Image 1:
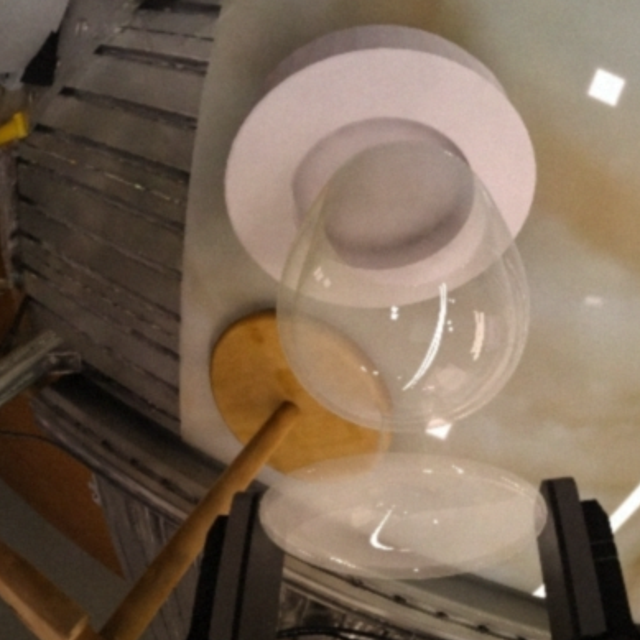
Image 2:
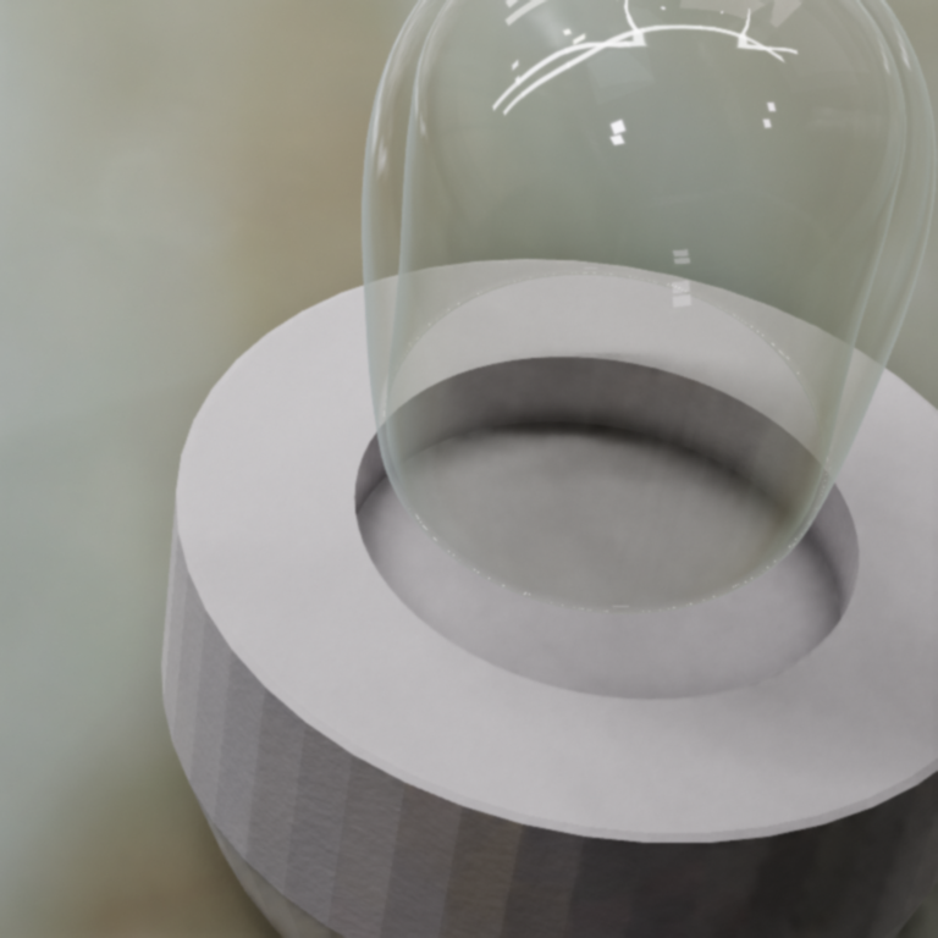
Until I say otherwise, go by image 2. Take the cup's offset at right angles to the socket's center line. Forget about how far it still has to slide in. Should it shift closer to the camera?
Yes
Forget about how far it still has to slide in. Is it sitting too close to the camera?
No
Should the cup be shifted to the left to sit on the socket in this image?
No
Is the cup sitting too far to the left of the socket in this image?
Yes
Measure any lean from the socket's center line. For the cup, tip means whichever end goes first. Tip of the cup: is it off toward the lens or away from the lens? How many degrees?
Away from the lens, 9.6°
